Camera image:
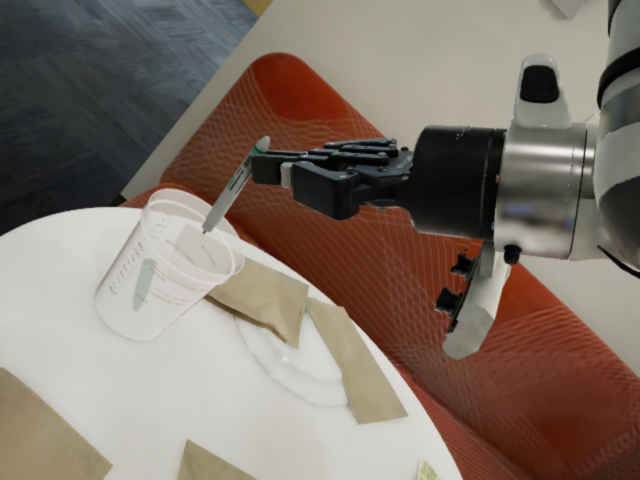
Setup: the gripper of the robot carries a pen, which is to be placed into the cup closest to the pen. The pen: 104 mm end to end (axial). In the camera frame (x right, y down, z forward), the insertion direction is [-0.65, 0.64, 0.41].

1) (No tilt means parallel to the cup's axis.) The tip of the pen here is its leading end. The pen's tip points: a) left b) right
b
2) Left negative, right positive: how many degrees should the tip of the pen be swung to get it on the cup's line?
-6°
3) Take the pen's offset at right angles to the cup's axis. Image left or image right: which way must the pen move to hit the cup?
Image left
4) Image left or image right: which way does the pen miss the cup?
Image right
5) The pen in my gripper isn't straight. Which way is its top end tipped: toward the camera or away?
Toward the camera.
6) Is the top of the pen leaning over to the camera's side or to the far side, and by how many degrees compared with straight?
To the camera's side, 3 degrees.
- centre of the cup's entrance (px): [198, 230]
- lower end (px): [203, 233]
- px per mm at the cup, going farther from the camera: 0.6
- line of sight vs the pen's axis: 57°
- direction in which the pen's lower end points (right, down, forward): [-0.55, 0.69, 0.46]
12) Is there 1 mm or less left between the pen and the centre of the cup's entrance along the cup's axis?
yes
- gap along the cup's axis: 0 mm
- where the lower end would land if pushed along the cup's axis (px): [202, 234]
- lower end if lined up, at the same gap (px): [199, 230]
